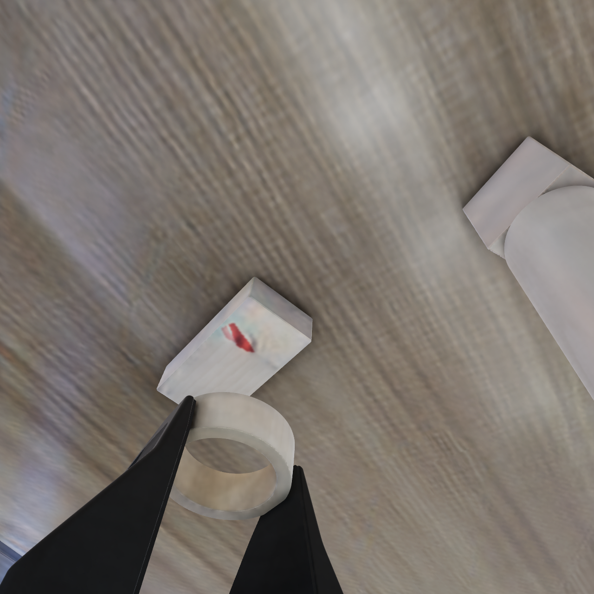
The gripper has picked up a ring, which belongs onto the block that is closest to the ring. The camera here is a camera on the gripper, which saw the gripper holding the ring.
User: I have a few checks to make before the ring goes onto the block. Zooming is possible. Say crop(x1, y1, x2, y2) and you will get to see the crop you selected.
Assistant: crop(120, 270, 400, 550)
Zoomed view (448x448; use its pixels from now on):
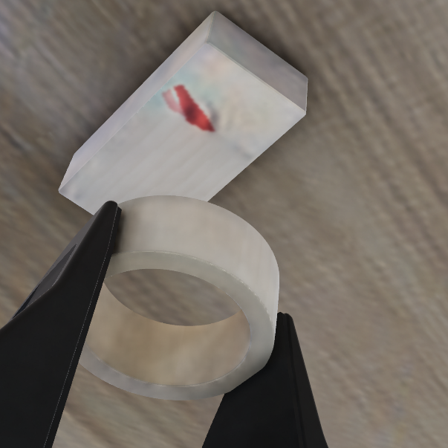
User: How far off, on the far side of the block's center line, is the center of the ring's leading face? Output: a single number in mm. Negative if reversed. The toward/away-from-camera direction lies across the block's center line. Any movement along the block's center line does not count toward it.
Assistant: 3
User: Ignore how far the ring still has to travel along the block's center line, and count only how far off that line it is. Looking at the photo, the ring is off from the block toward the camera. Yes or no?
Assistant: No
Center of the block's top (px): [175, 155]
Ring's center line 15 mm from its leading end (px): [164, 331]
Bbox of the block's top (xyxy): [55, 37, 308, 254]
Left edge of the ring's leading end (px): [77, 246]
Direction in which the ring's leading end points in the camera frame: [0.06, -0.51, 0.86]
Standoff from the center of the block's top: 31 mm
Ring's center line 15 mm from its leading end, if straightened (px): [162, 331]
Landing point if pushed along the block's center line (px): [202, 174]
